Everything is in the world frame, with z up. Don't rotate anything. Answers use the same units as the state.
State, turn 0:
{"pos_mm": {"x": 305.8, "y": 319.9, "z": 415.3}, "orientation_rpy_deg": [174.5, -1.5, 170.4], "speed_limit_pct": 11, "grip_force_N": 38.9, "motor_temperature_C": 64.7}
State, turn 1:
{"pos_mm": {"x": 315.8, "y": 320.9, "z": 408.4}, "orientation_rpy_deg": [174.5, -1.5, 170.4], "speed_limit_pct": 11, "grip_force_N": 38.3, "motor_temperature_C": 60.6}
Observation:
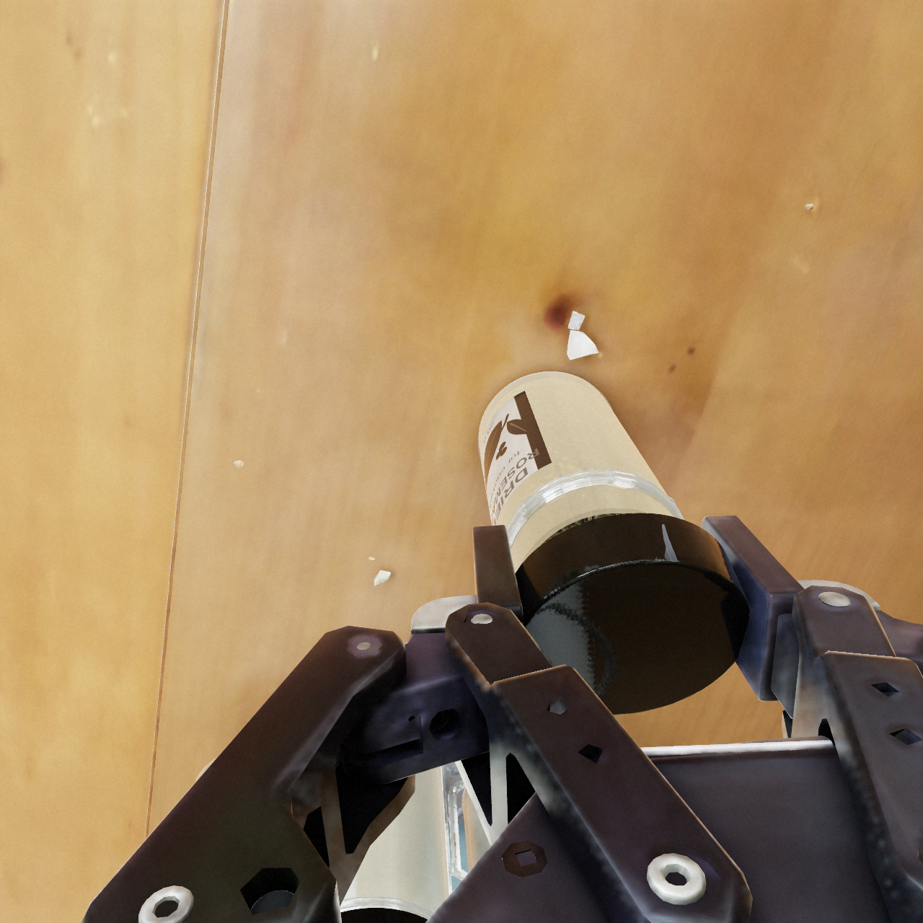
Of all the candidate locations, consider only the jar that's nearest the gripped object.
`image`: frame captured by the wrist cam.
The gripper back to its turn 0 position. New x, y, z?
{"x": 305.8, "y": 319.9, "z": 415.3}
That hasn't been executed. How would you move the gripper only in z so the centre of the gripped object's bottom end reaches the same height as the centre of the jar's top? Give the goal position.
{"x": 315.8, "y": 320.9, "z": 401.3}
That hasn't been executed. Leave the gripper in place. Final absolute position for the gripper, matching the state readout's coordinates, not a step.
{"x": 315.8, "y": 320.9, "z": 408.4}
